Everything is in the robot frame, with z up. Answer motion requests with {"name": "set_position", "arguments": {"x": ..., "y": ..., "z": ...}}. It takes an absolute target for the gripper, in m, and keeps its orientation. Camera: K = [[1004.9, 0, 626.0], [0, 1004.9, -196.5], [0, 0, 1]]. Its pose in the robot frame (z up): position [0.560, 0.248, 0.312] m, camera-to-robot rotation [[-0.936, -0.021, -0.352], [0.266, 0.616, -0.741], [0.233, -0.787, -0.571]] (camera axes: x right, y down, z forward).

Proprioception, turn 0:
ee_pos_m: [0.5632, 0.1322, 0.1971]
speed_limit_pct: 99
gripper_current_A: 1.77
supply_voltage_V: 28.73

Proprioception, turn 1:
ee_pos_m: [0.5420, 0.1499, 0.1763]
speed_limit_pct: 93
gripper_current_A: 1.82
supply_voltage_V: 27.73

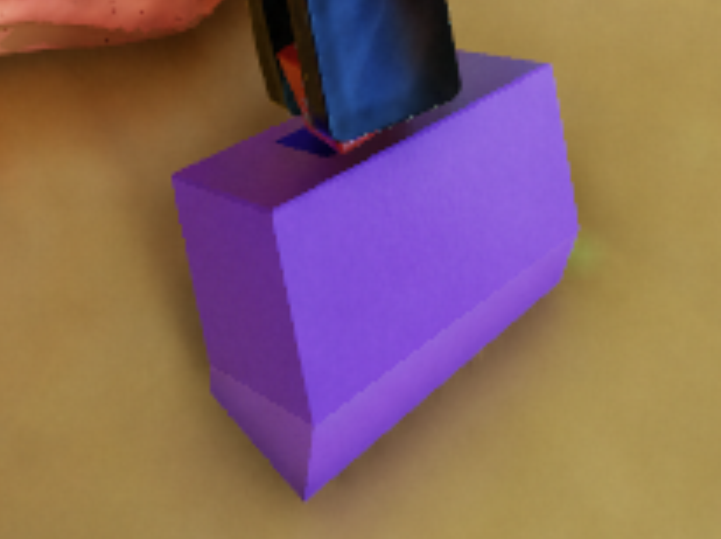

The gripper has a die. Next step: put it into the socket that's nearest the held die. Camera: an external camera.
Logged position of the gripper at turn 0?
[0.5632, 0.1322, 0.1971]
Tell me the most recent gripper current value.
1.82 A
